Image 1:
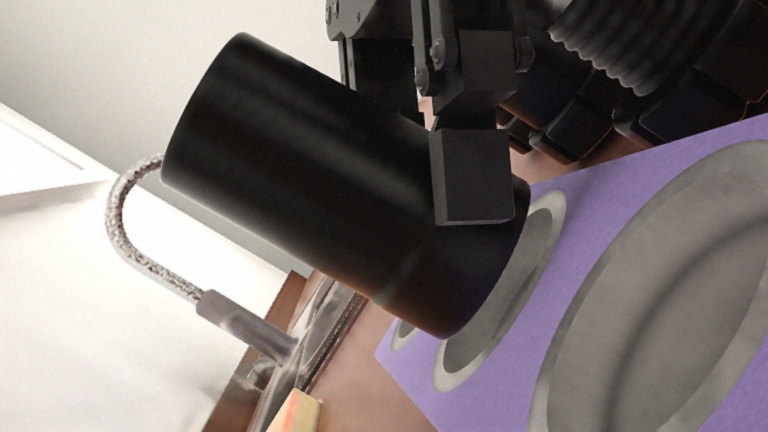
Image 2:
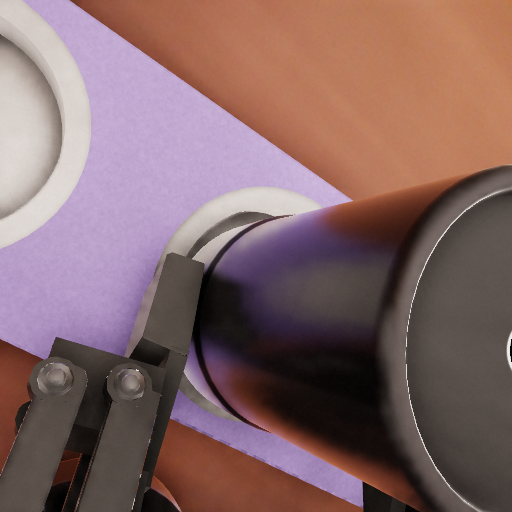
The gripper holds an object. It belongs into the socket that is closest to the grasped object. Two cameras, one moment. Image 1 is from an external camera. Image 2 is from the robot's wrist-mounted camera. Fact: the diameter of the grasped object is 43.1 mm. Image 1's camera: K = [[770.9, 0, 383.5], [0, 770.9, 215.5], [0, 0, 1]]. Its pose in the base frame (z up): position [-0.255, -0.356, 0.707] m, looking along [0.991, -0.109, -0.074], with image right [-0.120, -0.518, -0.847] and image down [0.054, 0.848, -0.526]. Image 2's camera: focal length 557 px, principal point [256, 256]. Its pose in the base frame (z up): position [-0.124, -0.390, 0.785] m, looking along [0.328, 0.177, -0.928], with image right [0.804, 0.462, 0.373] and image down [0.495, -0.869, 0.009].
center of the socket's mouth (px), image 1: [495, 289]
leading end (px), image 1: [482, 260]
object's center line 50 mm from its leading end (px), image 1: [298, 159]
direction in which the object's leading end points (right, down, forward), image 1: [0.87, 0.48, 0.11]
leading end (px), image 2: [263, 319]
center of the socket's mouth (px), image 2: [267, 304]
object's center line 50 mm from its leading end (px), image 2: [398, 334]
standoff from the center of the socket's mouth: 7 mm
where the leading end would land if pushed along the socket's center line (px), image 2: [252, 315]
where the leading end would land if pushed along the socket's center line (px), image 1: [505, 274]

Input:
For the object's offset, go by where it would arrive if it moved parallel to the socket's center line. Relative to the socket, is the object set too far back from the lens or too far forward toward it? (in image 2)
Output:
Too far forward toward the lens, 3 mm.

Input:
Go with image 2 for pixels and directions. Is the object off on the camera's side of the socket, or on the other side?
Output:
the camera's side

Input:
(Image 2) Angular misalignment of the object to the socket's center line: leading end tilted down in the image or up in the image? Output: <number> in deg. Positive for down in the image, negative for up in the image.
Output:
4

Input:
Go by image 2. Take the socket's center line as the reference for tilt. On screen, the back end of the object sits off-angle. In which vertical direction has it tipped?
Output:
Up

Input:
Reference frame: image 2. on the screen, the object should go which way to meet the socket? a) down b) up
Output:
b

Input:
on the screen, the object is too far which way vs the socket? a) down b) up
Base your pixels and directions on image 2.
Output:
a
